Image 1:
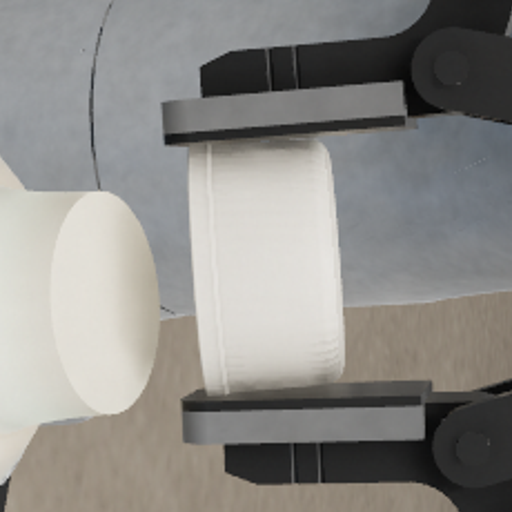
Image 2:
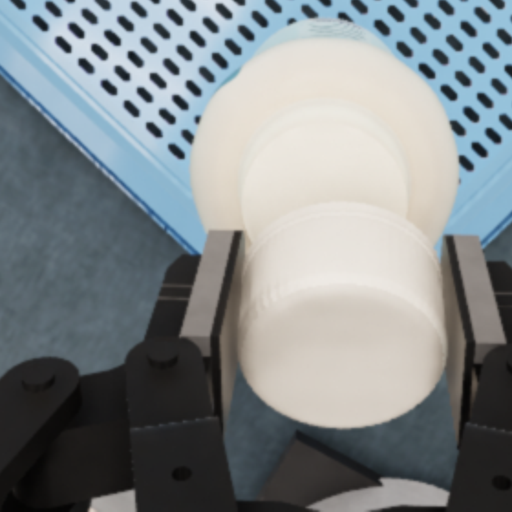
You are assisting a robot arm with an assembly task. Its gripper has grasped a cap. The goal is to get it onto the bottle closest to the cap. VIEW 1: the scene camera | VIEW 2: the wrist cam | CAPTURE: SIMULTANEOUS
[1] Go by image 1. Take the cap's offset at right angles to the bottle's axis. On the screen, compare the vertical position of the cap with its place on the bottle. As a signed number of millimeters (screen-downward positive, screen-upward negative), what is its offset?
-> -4.1 mm
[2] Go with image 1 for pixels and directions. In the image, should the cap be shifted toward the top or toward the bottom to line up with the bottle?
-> Toward the bottom
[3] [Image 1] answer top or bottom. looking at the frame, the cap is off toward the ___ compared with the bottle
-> top
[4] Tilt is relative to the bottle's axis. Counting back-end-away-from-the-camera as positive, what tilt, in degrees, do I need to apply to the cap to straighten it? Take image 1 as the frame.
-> -24 degrees
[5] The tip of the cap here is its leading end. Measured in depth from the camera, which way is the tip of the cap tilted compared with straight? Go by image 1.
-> Toward the camera
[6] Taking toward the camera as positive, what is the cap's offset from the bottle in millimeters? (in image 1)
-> -13.0 mm
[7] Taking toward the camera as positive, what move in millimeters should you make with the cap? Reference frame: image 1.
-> 13.0 mm
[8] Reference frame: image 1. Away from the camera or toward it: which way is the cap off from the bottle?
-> away
